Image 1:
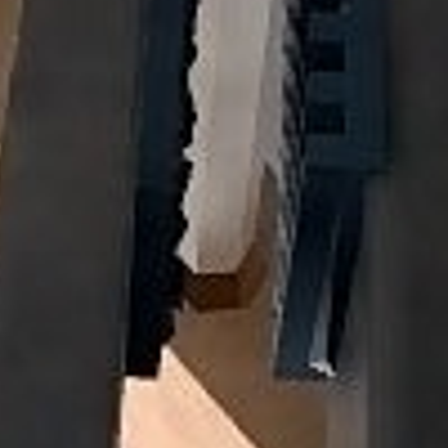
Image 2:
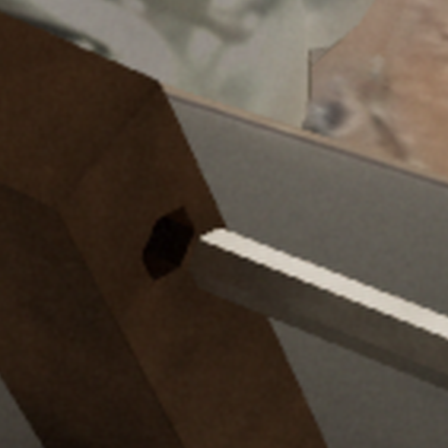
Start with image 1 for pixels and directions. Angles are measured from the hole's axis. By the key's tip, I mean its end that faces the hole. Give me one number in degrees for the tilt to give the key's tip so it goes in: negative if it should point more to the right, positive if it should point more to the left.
-2.9°
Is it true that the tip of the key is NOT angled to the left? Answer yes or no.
no
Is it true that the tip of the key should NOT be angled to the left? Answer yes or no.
yes
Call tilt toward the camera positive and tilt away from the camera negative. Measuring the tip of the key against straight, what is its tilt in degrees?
-4.4°
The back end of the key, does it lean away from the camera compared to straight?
No
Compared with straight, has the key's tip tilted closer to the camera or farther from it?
Farther from the camera.
